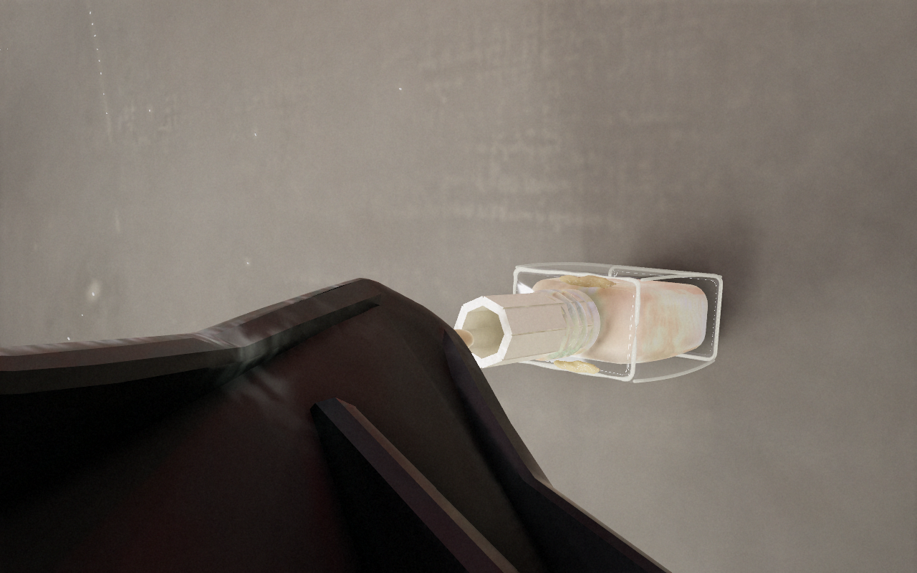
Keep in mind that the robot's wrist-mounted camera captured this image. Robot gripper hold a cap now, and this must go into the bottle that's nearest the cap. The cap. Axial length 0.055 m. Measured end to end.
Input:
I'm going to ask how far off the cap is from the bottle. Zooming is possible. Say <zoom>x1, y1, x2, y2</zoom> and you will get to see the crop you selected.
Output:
<zoom>420, 280, 540, 400</zoom>
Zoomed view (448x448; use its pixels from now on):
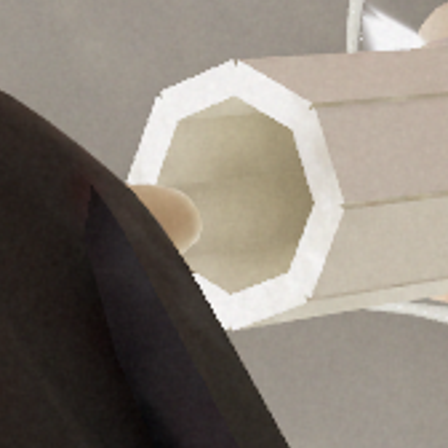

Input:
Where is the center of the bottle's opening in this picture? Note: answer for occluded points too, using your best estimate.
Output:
(233, 195)

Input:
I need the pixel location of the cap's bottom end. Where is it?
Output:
(166, 209)

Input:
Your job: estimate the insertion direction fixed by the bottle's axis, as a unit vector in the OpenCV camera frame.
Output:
[0.62, -0.03, 0.79]

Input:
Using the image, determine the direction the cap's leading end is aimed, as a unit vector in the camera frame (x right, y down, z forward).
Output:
[0.31, -0.13, 0.94]

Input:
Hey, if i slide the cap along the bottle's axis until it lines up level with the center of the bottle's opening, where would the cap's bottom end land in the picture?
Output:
(243, 199)

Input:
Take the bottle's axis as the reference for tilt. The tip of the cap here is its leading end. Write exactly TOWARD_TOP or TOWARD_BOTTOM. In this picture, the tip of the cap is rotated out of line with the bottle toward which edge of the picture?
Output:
TOWARD_TOP

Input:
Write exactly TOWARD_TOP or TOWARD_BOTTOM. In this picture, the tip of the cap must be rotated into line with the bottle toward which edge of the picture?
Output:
TOWARD_BOTTOM

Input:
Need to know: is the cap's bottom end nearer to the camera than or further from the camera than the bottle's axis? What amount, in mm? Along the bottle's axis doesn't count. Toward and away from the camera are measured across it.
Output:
nearer, 1 mm

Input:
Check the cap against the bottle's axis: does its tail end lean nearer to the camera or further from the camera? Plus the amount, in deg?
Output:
nearer, 19 deg

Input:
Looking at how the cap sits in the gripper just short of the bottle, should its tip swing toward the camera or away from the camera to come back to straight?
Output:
Its tip should swing 19° toward the camera.
